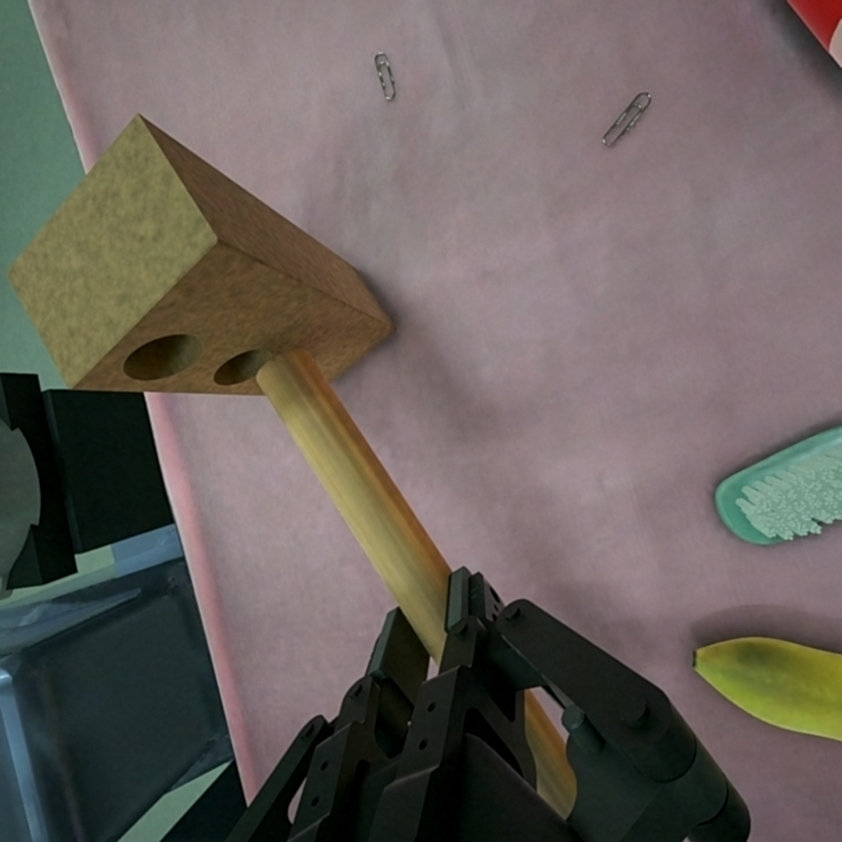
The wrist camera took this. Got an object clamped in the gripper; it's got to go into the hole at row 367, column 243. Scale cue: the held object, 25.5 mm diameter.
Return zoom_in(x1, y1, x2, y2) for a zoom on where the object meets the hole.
zoom_in(170, 240, 440, 510)
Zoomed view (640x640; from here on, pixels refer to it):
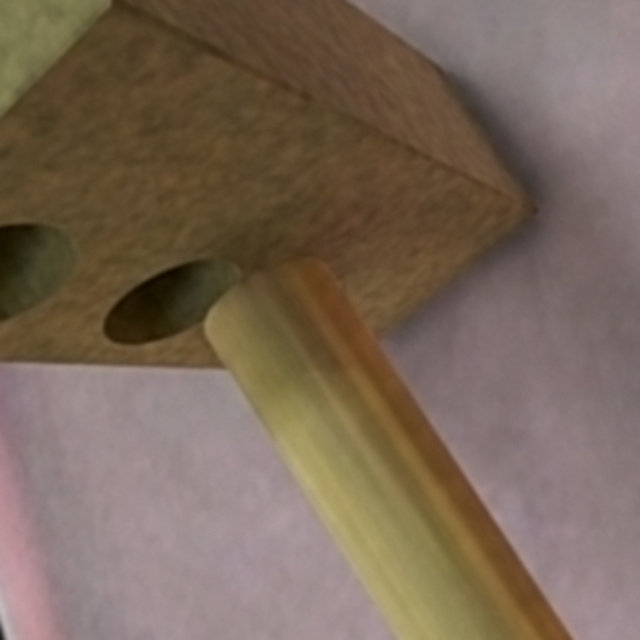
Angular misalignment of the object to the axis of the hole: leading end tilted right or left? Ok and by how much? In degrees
Left, 1°
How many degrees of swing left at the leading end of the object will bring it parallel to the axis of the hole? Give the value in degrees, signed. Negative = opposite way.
-1
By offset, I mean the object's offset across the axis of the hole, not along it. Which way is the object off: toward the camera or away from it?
Toward the camera, 2.4 mm.
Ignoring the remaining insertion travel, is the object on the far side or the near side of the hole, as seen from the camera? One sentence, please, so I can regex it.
It is on the near side.
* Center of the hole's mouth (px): (174, 303)
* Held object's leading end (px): (265, 297)
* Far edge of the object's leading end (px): (277, 320)
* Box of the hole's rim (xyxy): [103, 258, 240, 345]
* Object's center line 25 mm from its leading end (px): (336, 407)
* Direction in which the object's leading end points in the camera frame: [-0.56, -0.82, 0.12]
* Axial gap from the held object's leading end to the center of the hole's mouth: 8.5 mm
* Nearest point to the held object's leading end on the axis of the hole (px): (197, 340)
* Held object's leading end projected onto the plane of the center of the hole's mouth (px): (242, 260)
